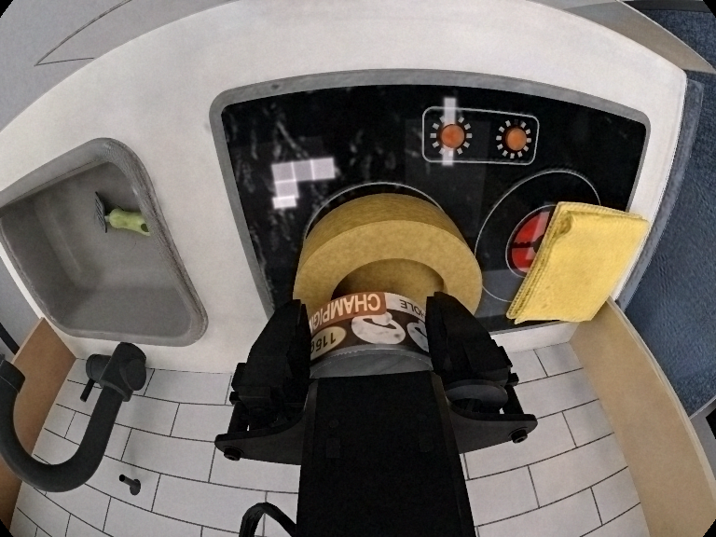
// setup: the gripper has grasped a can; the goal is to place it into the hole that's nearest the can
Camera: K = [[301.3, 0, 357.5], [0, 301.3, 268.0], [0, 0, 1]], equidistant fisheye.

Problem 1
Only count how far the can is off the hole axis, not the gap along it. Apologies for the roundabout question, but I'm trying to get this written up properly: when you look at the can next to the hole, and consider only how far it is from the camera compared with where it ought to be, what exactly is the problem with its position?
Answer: It's too far from the camera

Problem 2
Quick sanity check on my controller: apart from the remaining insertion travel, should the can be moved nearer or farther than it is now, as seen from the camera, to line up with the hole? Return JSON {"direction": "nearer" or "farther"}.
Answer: {"direction": "nearer"}

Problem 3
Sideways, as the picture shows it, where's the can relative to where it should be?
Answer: Too far left

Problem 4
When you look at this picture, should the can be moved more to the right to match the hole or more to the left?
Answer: right

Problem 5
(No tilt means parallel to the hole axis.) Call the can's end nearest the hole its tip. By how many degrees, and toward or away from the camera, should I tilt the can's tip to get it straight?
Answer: 7 degrees, away from the camera.
